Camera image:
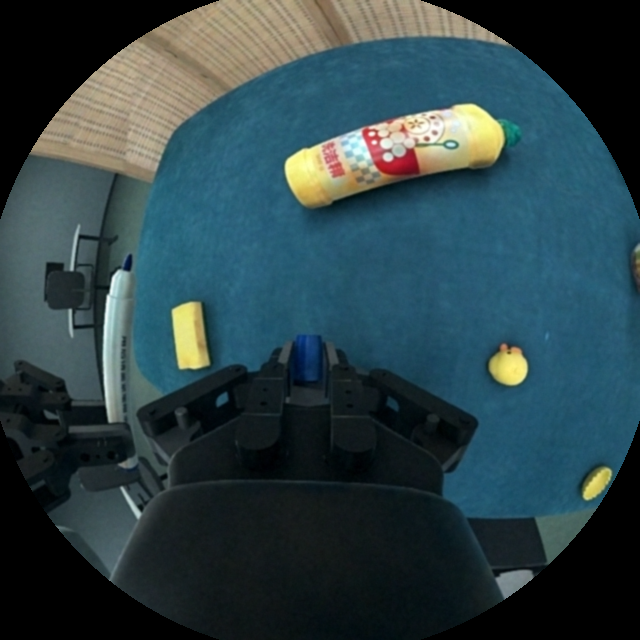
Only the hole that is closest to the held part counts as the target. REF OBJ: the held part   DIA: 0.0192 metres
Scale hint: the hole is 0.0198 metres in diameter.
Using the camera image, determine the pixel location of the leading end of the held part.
(308, 378)
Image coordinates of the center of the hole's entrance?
(306, 376)
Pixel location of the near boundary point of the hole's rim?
(305, 381)
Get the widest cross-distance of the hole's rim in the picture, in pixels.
28 px
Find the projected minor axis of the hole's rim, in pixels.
11 px
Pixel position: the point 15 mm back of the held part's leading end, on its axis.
(308, 356)
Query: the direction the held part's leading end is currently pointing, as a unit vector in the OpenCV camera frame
[-0.02, 1.00, -0.08]
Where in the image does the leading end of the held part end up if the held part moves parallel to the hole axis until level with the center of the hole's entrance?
(306, 383)
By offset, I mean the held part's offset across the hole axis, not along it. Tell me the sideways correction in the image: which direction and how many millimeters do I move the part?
Left, 1.3 mm
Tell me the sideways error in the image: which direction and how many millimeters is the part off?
Right, 1.3 mm
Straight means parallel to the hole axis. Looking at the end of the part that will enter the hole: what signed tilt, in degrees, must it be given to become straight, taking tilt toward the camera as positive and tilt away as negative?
-14°
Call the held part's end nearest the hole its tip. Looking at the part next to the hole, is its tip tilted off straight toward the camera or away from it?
Its tip is tilted off toward the camera.
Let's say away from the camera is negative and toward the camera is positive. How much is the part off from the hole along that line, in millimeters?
+12.3 mm
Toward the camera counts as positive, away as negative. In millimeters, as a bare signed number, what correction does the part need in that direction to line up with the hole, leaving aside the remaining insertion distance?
-12.3
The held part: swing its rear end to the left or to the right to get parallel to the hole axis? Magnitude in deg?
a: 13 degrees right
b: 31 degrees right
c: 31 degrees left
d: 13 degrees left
a
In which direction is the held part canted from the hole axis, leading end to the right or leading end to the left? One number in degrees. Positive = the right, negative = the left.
13
